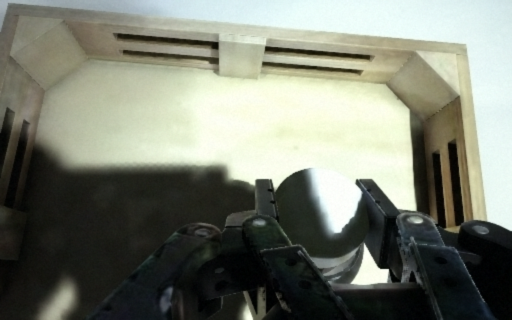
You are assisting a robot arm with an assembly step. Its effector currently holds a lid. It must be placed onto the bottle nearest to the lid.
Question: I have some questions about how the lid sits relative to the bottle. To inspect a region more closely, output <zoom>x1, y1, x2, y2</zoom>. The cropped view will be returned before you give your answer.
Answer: <zoom>230, 130, 420, 320</zoom>
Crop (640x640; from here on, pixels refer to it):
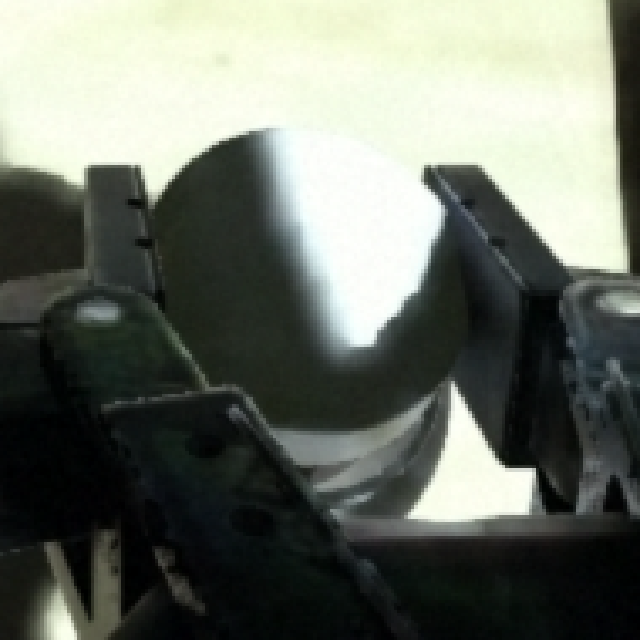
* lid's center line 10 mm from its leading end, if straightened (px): (310, 296)

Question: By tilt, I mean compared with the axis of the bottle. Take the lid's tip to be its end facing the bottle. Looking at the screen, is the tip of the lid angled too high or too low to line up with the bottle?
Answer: Too low
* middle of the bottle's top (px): (313, 366)

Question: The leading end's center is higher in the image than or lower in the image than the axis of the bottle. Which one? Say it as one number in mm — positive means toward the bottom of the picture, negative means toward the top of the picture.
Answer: -6.8

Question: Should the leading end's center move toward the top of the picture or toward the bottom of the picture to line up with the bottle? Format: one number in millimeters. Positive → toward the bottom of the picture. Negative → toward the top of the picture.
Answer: +6.8
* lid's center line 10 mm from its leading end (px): (304, 274)
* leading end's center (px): (291, 306)
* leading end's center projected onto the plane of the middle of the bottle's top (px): (276, 313)
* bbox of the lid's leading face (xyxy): [132, 165, 451, 465]
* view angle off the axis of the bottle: 15 degrees
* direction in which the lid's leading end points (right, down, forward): [-0.02, 0.52, 0.86]

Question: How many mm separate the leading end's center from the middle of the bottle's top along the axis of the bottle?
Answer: Hard to tell from nearly end-on: probably 5 to 24 mm. A look from the side would help.
